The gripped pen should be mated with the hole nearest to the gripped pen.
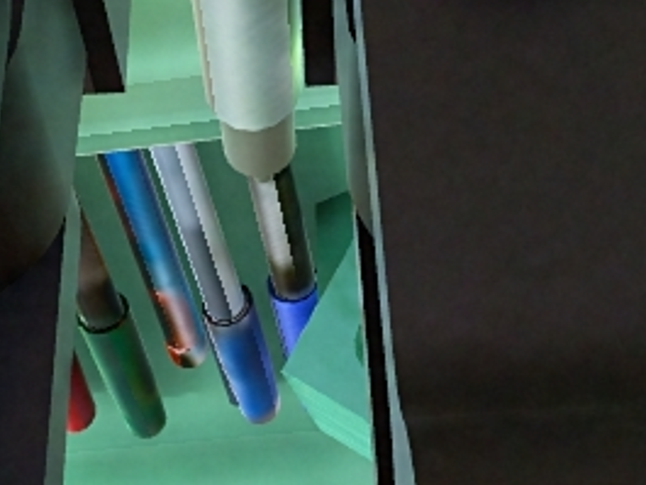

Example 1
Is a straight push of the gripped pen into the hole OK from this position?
Not yet. Swing the gripped pen's tail end 7° to the left and 7° toward the bottom of the picture, pivoting on its leading end. Shift the gripped pen 5 mm to the right and 4 mm toward the top of the picture. Then push it straight in.
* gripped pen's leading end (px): (263, 178)
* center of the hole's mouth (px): (386, 342)
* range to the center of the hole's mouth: 24.2 cm
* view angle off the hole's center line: 15°
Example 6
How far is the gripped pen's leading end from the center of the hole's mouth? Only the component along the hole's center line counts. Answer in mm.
Can't tell exactly when looking along the axis: probably 68 to 93 mm. A side view would settle it.
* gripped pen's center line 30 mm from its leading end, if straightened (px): (207, 64)
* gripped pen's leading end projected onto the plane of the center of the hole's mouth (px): (355, 366)
